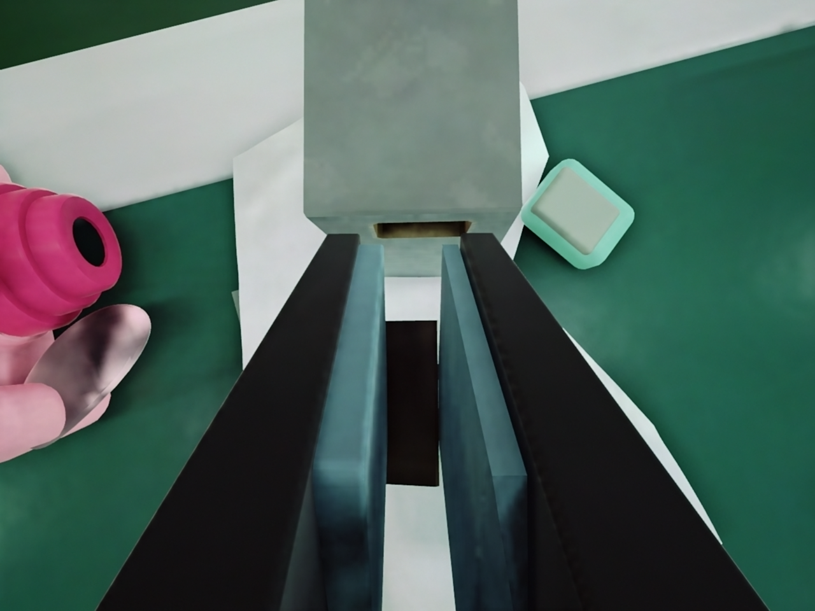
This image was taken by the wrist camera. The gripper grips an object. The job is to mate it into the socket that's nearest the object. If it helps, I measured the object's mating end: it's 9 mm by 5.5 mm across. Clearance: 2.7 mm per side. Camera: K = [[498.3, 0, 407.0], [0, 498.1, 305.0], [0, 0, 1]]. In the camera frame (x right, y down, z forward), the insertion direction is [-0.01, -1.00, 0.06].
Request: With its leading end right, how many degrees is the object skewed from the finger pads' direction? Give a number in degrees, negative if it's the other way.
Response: 0
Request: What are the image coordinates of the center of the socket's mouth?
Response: [421, 230]
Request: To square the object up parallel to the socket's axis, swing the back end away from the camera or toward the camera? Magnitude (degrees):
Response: toward, 1°
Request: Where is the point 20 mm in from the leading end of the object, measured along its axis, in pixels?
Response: [410, 459]
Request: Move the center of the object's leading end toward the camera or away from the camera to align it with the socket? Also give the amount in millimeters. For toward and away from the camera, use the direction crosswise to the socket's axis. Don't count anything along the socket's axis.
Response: away, 0.5 mm
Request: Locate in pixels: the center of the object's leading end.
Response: [408, 320]
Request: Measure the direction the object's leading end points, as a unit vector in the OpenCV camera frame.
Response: [-0.01, -1.00, 0.04]
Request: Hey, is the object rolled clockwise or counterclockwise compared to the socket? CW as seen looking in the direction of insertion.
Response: counterclockwise
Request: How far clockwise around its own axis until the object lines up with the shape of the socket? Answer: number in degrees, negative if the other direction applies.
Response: +7
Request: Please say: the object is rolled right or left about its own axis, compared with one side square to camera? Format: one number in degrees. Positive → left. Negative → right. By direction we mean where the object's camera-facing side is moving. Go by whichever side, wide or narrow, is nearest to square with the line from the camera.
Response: +11
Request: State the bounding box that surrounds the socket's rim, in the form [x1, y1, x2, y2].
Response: [367, 220, 472, 238]
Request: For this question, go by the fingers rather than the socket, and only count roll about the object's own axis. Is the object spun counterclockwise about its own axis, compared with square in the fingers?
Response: yes
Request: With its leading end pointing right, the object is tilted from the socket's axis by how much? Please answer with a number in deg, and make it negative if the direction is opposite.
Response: 0
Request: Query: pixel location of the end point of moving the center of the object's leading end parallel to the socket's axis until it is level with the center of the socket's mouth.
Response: [407, 229]
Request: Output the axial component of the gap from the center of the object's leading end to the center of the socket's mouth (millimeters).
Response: 13.3 mm
